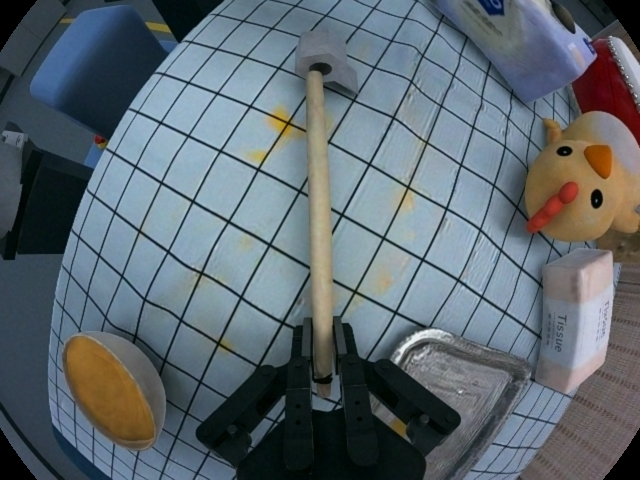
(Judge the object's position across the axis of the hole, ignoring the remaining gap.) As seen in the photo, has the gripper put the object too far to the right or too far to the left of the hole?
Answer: It has put it too far to the left.
